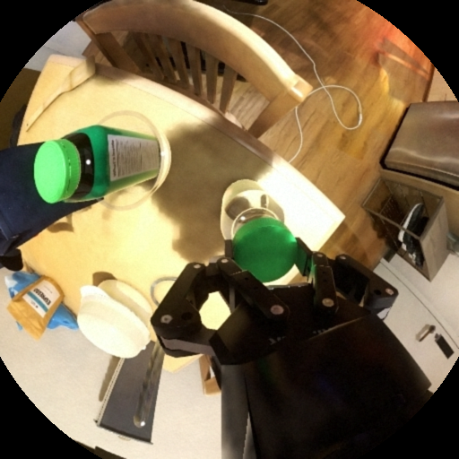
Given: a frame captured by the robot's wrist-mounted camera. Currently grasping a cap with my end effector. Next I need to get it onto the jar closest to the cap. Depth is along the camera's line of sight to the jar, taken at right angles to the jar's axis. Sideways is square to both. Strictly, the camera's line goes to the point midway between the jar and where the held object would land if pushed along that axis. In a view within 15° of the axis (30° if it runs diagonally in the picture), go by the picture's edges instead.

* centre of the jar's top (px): (257, 233)
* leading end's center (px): (262, 247)
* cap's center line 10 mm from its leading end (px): (265, 253)
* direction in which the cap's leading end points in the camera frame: [-0.03, -0.39, 0.92]
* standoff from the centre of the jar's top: 27.0 mm
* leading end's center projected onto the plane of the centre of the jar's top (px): (258, 235)
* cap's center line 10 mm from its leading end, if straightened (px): (264, 253)
